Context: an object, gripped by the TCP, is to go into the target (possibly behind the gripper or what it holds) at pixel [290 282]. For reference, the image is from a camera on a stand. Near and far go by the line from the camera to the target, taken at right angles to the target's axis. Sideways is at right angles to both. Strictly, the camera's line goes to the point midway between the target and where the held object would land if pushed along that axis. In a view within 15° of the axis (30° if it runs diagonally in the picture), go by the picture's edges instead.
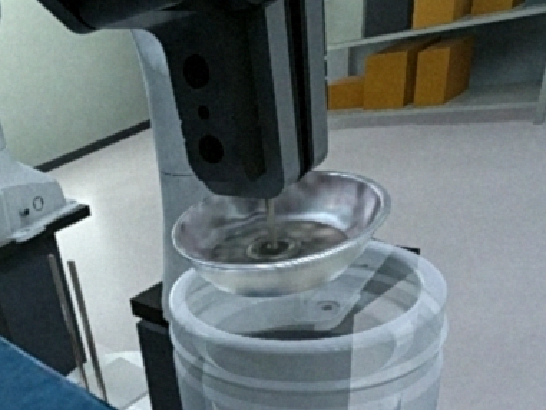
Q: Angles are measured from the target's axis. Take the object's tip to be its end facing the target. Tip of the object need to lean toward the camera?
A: Yes
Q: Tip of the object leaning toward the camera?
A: No
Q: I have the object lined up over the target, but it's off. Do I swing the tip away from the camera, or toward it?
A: Toward the camera.
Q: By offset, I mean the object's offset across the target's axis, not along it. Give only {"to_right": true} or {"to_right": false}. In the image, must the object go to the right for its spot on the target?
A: {"to_right": true}
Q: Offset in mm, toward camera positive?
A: -1.2 mm
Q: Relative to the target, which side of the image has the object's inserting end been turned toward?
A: Right
